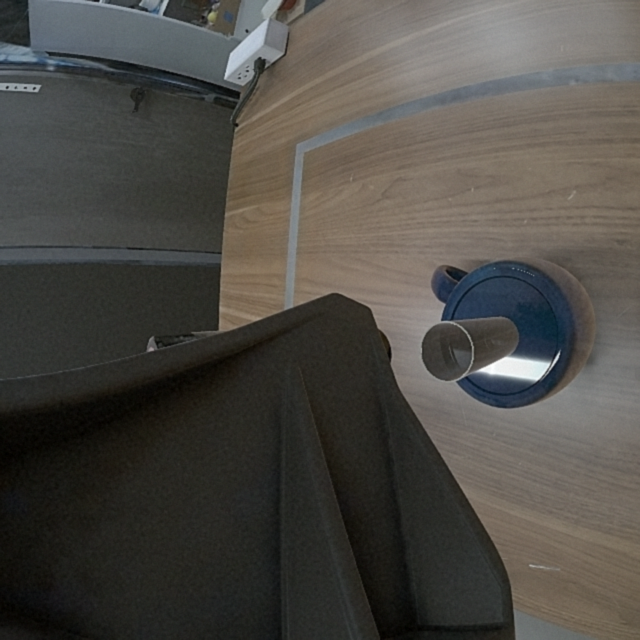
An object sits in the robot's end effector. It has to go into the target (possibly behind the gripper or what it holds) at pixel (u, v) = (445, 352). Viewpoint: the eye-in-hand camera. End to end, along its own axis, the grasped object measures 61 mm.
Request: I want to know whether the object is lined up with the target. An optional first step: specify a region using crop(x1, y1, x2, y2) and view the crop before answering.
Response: crop(320, 200, 530, 410)
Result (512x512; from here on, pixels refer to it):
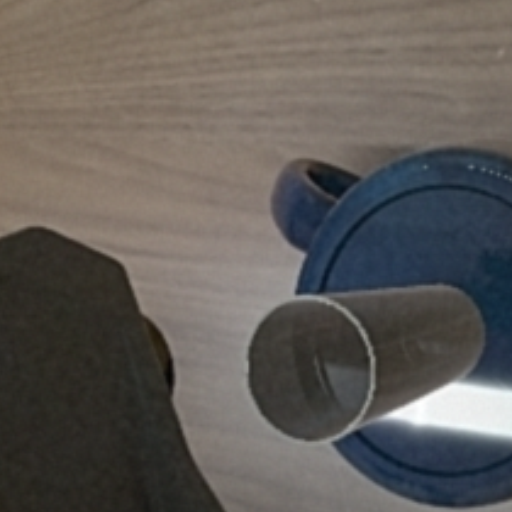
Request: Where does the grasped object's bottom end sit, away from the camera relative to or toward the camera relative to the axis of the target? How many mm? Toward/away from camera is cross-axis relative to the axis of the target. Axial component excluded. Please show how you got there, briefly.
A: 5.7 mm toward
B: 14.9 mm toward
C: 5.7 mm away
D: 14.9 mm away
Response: Leading end at (123, 372), target at (306, 370)
Gap along the axis ≈ 17.4 mm
Pushed straight in, it lands at (204, 358)
Its miss has a component of 96.8 px away from the camera
Scale that way ≈ 6.49 px/mm
Offset = 96.8 / 6.49 = 14.9 mm
Answer: D
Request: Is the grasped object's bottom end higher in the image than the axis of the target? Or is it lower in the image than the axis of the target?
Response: Higher
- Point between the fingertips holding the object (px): (16, 308)
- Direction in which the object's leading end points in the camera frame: [0.75, -0.04, 0.66]
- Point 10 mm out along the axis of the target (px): (267, 380)
